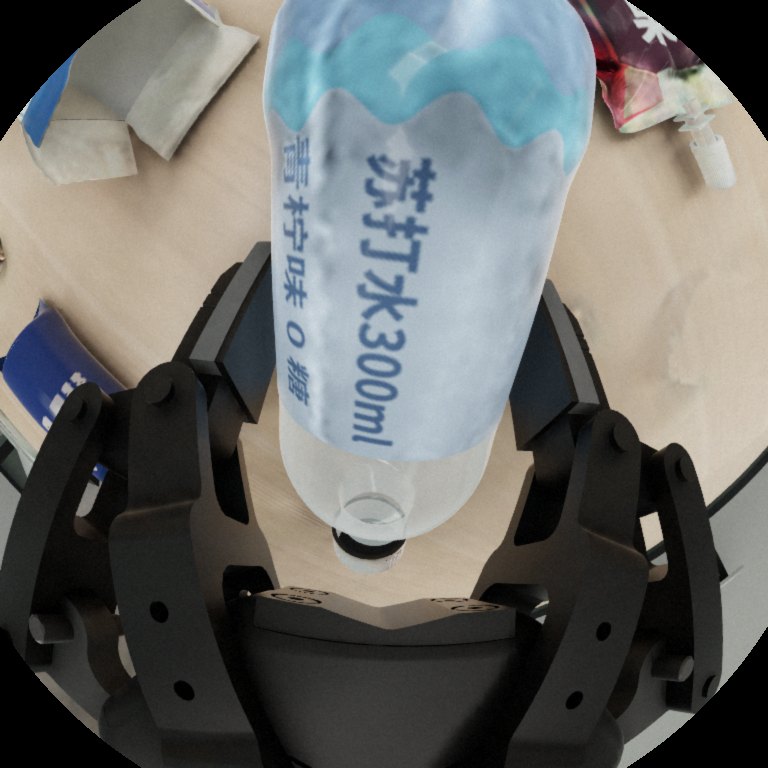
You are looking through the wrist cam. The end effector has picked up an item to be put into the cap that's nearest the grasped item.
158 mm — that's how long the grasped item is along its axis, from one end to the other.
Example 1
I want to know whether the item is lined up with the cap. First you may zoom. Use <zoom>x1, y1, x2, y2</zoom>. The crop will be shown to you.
<zoom>160, 290, 500, 630</zoom>
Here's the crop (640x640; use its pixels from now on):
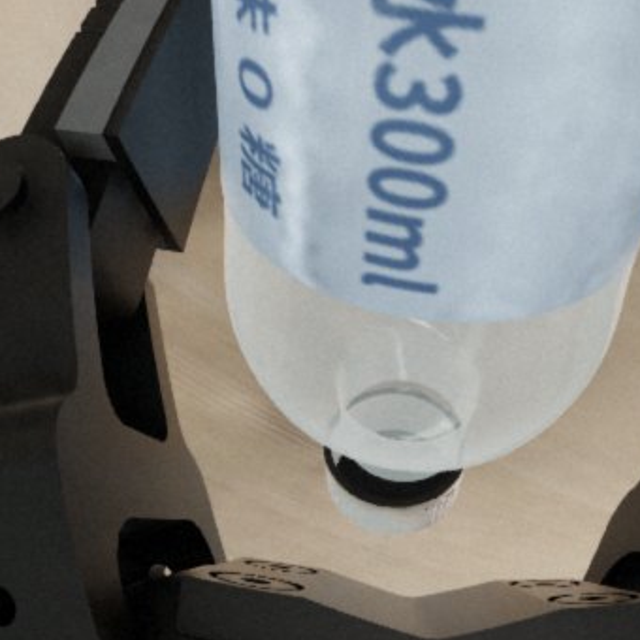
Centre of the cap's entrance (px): (395, 444)
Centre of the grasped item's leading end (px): (401, 428)
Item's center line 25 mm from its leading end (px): (411, 360)
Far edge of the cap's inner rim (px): (397, 393)
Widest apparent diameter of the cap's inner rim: 127 px
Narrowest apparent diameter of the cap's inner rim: 104 px
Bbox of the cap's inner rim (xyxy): [331, 394, 457, 499]
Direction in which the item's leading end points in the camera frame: [-0.09, 0.81, 0.58]
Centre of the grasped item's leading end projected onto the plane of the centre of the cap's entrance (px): (401, 436)
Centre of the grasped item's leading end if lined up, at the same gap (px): (395, 436)
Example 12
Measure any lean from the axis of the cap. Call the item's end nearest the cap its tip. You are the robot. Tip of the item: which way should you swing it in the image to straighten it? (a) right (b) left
a
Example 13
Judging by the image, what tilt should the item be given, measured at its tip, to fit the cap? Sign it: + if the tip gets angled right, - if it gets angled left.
2°
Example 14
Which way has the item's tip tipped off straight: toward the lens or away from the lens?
Away from the lens, by 3°.
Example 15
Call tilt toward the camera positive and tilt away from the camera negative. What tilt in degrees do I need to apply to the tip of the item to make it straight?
+3°
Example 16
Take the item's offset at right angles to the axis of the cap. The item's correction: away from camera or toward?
Toward the camera.
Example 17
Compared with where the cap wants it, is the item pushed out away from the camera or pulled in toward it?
Pushed out
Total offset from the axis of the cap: 2.4 mm
